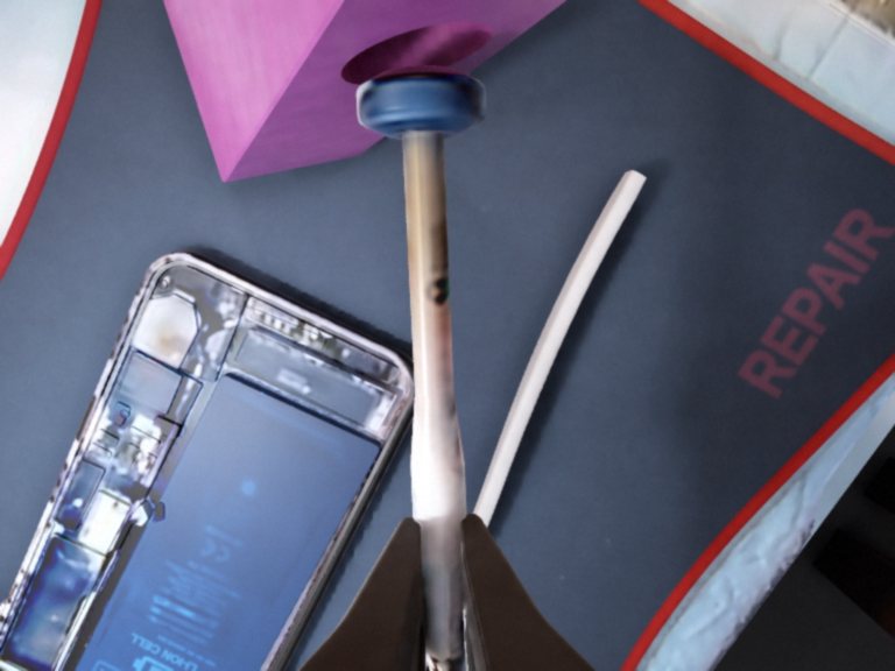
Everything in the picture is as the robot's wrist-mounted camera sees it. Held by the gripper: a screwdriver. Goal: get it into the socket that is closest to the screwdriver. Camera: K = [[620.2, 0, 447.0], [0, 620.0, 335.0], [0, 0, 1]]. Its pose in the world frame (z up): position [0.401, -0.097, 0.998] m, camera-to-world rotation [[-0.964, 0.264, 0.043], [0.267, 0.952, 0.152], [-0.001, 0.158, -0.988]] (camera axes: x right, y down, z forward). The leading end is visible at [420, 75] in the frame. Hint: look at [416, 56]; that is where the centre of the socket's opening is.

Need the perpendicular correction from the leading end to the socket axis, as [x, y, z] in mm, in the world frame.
[-0.1, 0.0, 1.6]
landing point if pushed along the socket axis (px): [416, 59]
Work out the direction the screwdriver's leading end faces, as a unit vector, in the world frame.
[-0.24, -0.97, 0.01]
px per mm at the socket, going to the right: 7.0
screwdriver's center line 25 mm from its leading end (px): [426, 247]
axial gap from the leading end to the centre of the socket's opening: 2.3 mm
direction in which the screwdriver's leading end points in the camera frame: [-0.03, -0.98, -0.17]
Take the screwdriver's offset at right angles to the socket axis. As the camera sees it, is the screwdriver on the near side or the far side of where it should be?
the far side
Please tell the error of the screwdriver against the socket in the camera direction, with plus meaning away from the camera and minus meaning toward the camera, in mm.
+1.6 mm
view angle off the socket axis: 75°
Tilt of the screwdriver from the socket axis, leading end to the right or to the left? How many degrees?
14° right
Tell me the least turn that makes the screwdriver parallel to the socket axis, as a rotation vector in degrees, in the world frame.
[1, 0, 14]
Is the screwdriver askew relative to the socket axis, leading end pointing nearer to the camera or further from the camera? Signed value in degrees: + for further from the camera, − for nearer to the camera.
0
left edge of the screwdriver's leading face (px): [362, 77]
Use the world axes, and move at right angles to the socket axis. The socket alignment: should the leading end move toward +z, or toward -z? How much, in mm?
1.6 mm +z
